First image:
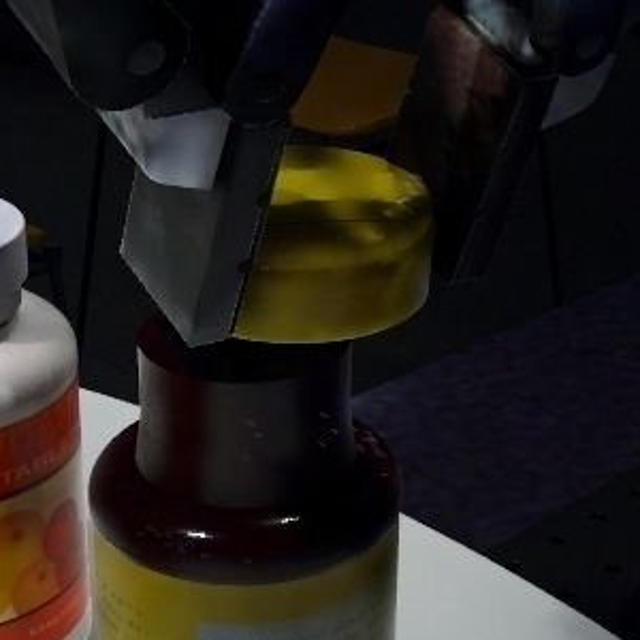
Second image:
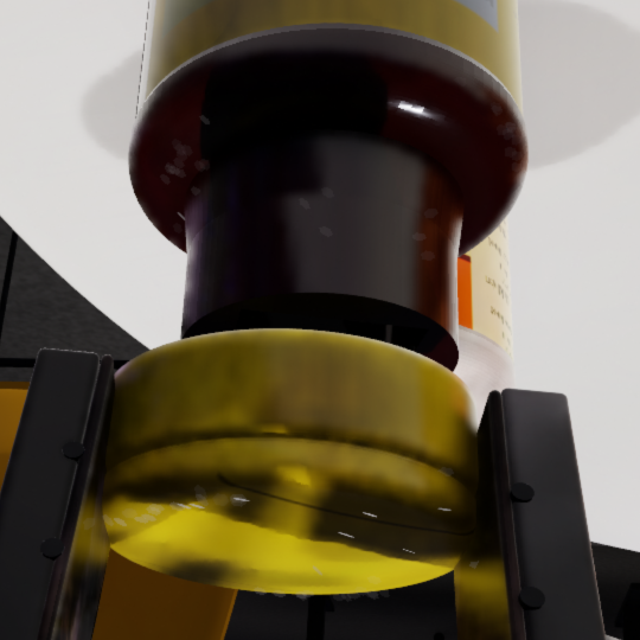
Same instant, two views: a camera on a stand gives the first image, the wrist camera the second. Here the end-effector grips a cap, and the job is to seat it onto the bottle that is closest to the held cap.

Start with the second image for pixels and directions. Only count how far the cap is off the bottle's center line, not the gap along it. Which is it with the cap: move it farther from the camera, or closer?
Move it farther from the camera, 8.3 mm.
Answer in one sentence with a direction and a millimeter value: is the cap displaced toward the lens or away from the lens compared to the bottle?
It is displaced 8.3 mm toward the lens.
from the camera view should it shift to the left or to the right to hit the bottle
to the right
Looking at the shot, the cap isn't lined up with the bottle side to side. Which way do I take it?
Right
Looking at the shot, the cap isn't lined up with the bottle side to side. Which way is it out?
Left
